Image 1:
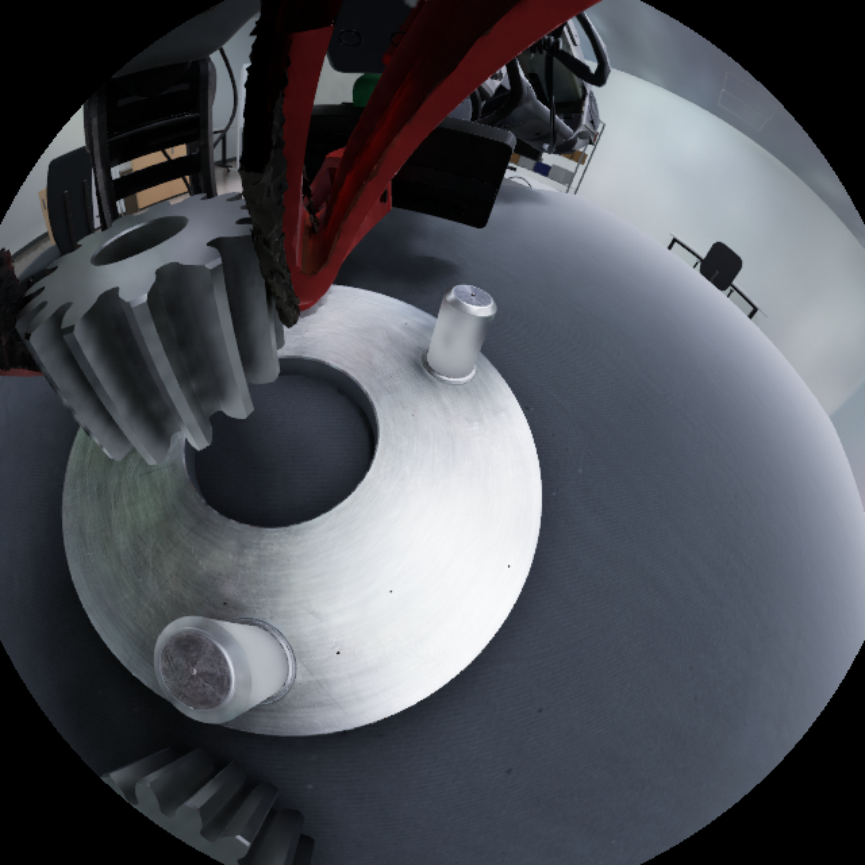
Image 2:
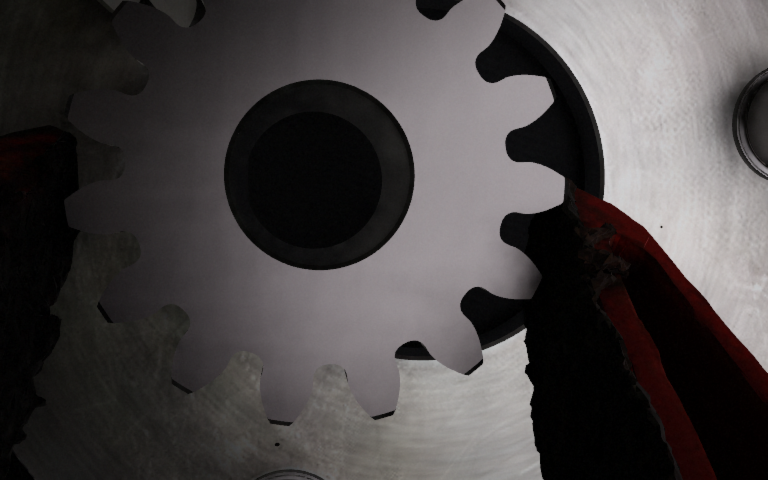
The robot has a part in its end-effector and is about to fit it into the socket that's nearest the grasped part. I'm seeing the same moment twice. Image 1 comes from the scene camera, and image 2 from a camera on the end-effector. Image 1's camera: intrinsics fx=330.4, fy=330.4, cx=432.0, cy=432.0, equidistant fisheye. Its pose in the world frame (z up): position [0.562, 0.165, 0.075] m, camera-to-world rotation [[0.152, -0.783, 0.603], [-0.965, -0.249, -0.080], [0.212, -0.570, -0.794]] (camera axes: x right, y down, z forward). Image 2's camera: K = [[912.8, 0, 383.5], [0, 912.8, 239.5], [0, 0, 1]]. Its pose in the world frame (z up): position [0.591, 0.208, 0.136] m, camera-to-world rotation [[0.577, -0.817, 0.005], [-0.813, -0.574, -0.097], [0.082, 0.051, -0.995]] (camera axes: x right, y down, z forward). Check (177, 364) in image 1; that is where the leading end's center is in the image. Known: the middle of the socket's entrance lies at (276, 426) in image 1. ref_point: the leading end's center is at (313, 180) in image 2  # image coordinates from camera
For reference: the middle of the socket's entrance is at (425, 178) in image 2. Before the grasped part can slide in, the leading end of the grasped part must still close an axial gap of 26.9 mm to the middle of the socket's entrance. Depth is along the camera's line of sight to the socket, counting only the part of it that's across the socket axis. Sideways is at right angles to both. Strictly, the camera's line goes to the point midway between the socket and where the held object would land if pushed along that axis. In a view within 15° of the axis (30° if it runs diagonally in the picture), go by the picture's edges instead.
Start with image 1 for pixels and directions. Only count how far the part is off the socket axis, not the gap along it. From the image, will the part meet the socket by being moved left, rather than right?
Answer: No
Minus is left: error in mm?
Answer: -15.7 mm
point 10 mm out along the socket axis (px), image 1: (269, 400)
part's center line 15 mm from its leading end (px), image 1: (153, 296)
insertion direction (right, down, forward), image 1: [-0.21, 0.57, 0.79]
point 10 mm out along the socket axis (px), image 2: (435, 177)
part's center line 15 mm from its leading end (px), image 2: (317, 177)
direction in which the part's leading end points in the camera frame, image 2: [-0.10, -0.05, 0.99]
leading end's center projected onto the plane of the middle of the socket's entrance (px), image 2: (312, 183)
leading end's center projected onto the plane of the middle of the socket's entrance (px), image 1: (217, 445)
